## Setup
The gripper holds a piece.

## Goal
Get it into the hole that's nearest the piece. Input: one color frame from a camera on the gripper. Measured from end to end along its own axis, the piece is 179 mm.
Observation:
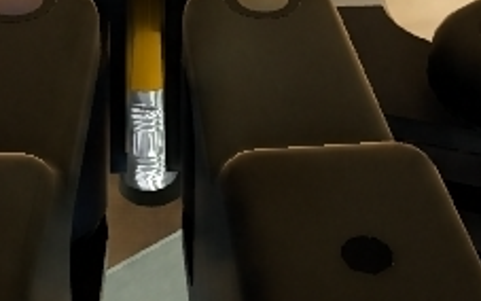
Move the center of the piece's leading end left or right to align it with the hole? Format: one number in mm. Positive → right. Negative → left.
+1
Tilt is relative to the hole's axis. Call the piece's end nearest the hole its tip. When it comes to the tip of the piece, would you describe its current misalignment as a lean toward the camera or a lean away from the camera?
Toward
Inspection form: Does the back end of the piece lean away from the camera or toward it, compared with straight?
The back end leans 6.4° away from the camera.
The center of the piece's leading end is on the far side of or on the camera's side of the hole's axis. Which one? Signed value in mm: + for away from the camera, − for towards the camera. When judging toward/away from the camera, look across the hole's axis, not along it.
-4
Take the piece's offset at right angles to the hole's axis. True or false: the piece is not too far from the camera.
True
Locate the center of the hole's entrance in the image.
(155, 177)
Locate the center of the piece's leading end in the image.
(147, 174)
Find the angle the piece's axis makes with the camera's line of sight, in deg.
51.3
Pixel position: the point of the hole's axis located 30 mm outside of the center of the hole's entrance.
(111, 6)
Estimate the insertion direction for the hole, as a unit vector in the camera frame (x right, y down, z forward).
[0.13, 0.78, 0.61]
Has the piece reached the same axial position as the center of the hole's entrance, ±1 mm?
no
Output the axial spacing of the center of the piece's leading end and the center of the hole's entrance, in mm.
5
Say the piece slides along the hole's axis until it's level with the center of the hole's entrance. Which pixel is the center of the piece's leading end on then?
(154, 198)
